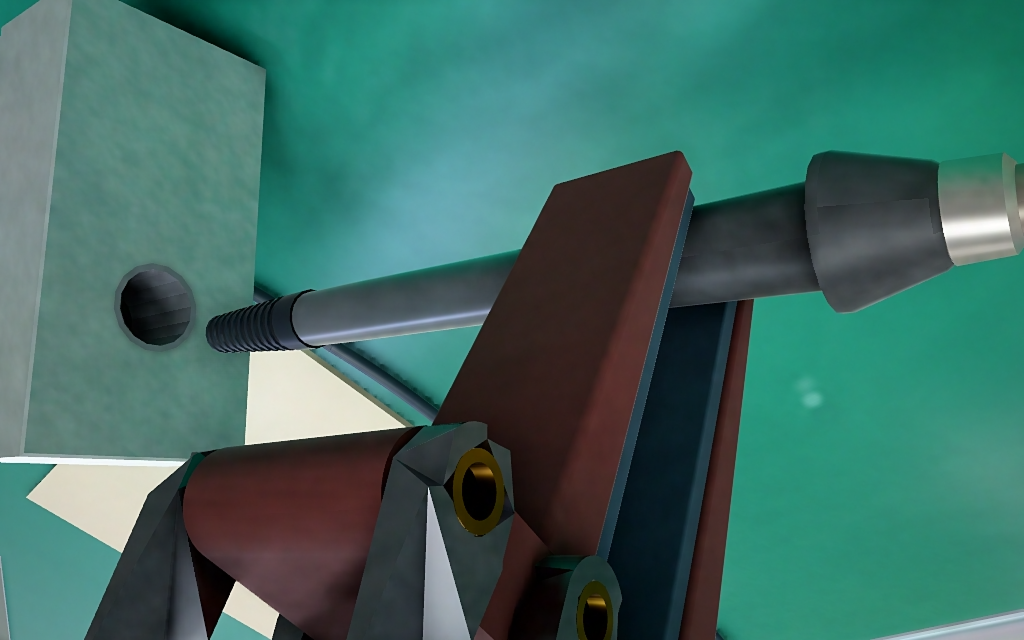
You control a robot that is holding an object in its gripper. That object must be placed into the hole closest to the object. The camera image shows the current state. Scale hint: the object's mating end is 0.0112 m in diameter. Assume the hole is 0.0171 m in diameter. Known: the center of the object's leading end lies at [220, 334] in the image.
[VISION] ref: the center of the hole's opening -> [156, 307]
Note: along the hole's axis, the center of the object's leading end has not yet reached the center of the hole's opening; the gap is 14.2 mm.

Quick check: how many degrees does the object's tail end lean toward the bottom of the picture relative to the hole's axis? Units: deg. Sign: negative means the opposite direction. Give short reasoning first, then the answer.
Leading end at [220, 334]
50 mm back along its center line: [381, 307]
If it were straight, that would be at [381, 304]
The difference has a component of 3.0 px toward the bottom of the picture
At about 5.36 px/mm, that's 3.0 / 5.36 = 0.6 mm
Its tail end leans asin(0.6 / 50) = 1° that way, so its leading end points toward the top of the picture
=> 1
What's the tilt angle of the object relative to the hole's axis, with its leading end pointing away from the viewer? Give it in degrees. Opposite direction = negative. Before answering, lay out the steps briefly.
If it were straight, the object would be seen about 36° from end-on
It's seen about 35° from end-on
Its tail end leans 36 - 35 = 1° toward the viewer, so its leading end points away from the viewer
=> 1
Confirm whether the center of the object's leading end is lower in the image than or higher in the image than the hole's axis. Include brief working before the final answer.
Leading end at [220, 334], hole at [156, 307]
Gap along the axis ≈ 14.2 mm
Pushed straight in, it lands at [183, 341]
Its miss has a component of 38.3 px toward the bottom of the picture
Scale that way ≈ 4.41 px/mm
Offset = 38.3 / 4.41 = 8.7 mm
=> lower
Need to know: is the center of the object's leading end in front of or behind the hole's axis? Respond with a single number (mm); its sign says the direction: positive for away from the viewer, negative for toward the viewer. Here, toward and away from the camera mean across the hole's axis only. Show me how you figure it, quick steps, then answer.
Leading end at [220, 334], hole at [156, 307]
Gap along the axis ≈ 14.2 mm
Pushed straight in, it lands at [183, 341]
Its miss has a component of 17.7 px away from the viewer
Scale that way ≈ 3.96 px/mm
Offset = 17.7 / 3.96 = 4.5 mm
=> 4.5
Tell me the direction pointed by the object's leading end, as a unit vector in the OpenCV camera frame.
[-0.80, 0.11, 0.59]
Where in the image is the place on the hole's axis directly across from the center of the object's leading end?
[193, 298]
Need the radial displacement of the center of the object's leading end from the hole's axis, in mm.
9.8 mm
